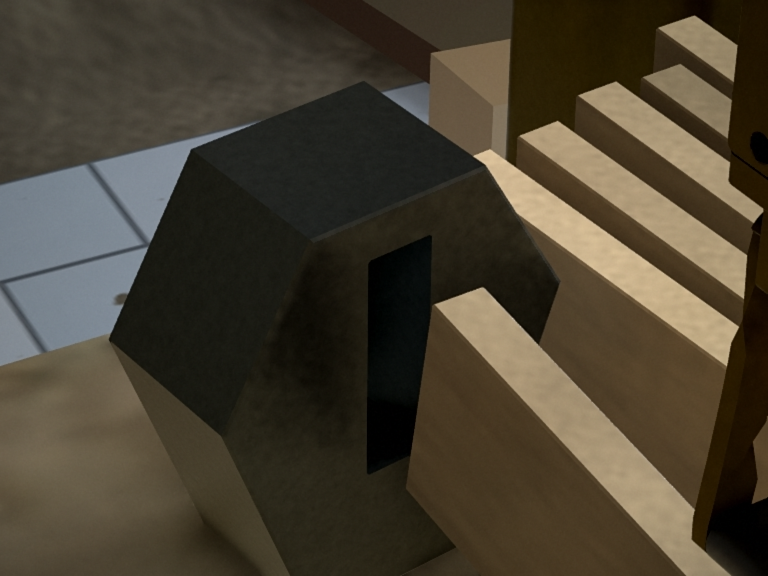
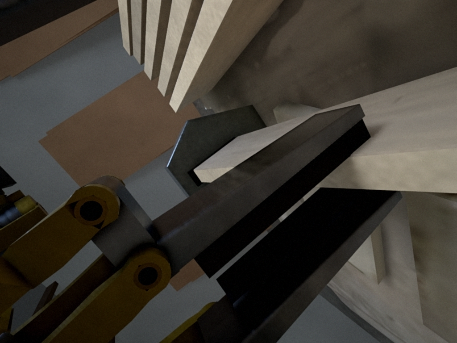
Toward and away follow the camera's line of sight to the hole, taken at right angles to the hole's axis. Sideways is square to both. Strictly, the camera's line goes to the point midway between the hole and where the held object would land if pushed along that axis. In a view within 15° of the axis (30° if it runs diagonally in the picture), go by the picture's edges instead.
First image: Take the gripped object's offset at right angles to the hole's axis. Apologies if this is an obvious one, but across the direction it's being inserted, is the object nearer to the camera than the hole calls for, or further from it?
further

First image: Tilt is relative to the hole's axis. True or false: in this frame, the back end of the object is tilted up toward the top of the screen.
False
